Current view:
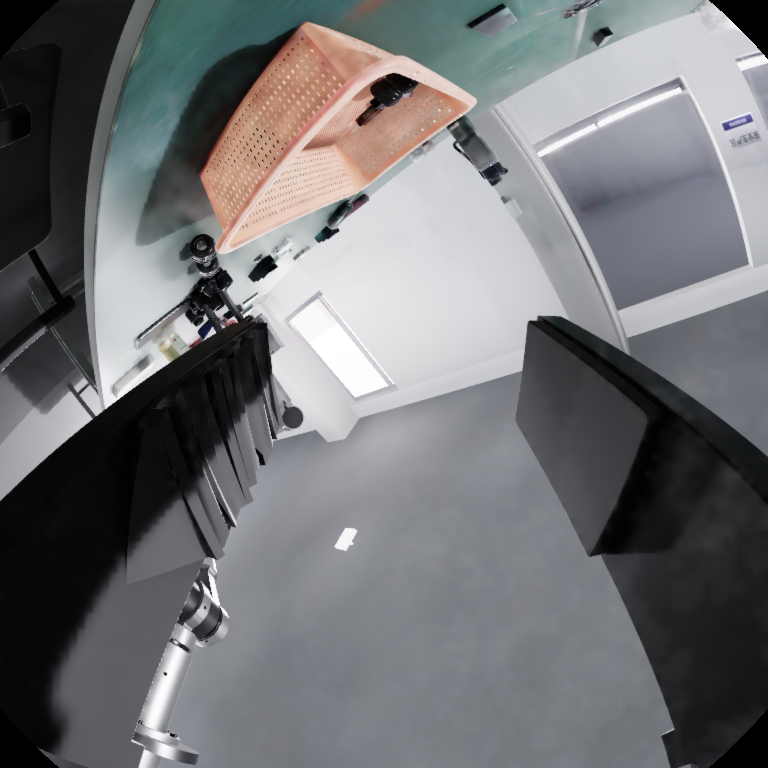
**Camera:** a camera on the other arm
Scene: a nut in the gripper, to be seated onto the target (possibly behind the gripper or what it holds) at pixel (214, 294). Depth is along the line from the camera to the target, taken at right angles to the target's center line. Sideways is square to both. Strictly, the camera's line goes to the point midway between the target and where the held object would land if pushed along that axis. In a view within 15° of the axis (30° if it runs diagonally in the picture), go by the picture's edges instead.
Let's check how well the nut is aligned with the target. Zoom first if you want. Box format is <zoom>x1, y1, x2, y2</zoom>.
<zoom>180, 250, 280, 350</zoom>
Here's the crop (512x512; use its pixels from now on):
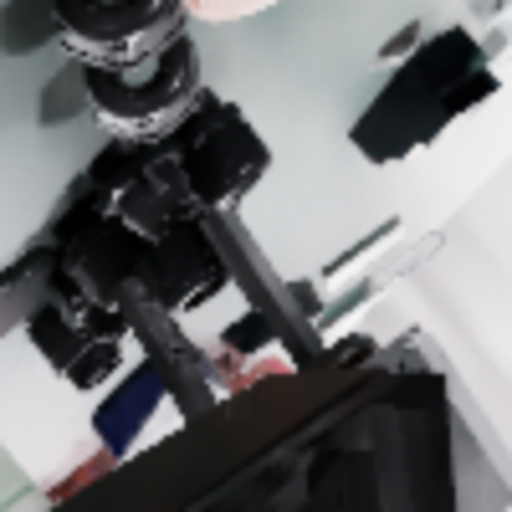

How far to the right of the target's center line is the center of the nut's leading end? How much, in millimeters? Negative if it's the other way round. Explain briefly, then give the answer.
Leading end at (173, 243), target at (178, 226)
Gap along the axis ≈ 5.2 mm
Pushed straight on, it lands at (166, 234)
Its miss has a component of 14.4 px to the left
Scale that way ≈ 2.37 px/mm
Offset = 14.4 / 2.37 = 6.1 mm
Final answer: -6.1

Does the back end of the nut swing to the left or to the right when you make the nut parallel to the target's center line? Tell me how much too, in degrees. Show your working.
Leading end at (173, 243)
20 mm back along its center line: (197, 281)
If it were straight, that would be at (202, 279)
The difference has a component of 5.3 px to the left
At about 2.38 px/mm, that's 5.3 / 2.38 = 2.2 mm
Its back end leans asin(2.2 / 20) = 6° that way, so its leading end points to the right
Final answer: right, 6 deg

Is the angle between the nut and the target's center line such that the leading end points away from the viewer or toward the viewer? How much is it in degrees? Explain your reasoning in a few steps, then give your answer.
If it were straight, the nut would be seen about 80° from end-on
It's seen about 74° from end-on
Its back end leans 80 - 74 = 6° toward the viewer, so its leading end points away from the viewer
Final answer: away, 6 deg

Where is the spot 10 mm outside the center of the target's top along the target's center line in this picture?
(192, 244)

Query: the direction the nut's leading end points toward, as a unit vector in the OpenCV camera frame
[-0.55, -0.81, -0.20]

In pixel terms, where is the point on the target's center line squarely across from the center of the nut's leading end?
(185, 235)
